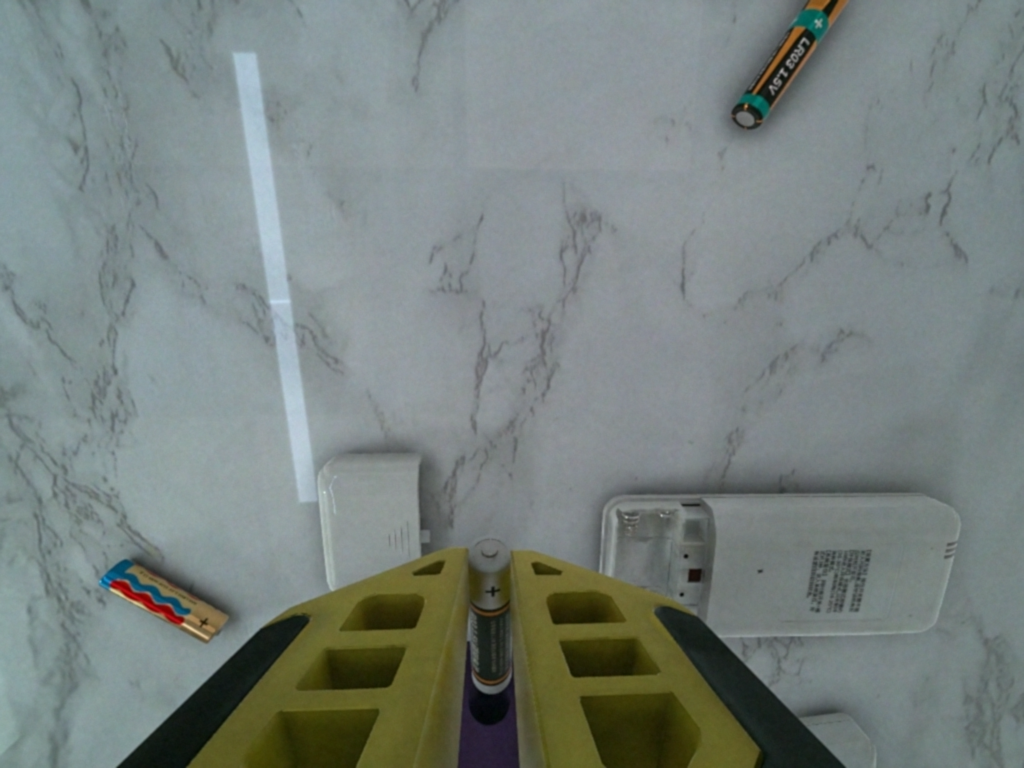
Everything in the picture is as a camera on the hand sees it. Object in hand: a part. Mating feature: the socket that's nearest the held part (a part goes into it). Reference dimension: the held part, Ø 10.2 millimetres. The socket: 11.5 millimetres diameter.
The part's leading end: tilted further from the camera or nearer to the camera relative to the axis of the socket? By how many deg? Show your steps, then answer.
If it were straight, the part would be seen about 21° from end-on
It's seen about 29° from end-on
Its rear end leans 29 - 21 = 8° further from the camera, so its leading end points nearer to the camera
=> Nearer, 8 degrees
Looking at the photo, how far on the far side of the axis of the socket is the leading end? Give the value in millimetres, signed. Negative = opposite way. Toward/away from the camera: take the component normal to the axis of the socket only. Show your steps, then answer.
Leading end at (491, 673), socket at (489, 698)
Gap along the axis ≈ 10.8 mm
Pushed straight in, it lands at (492, 691)
Its miss has a component of 7.4 px further from the camera
Scale that way ≈ 4.34 px/mm
Offset = 7.4 / 4.34 = 1.7 mm
=> 1.7
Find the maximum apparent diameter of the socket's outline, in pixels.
51 px
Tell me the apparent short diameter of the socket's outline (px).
42 px
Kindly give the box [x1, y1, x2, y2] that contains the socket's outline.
[468, 674, 510, 725]
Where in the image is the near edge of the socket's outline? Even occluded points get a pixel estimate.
(489, 725)
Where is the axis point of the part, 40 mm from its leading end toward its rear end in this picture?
(489, 563)
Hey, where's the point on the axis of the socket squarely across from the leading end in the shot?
(488, 681)
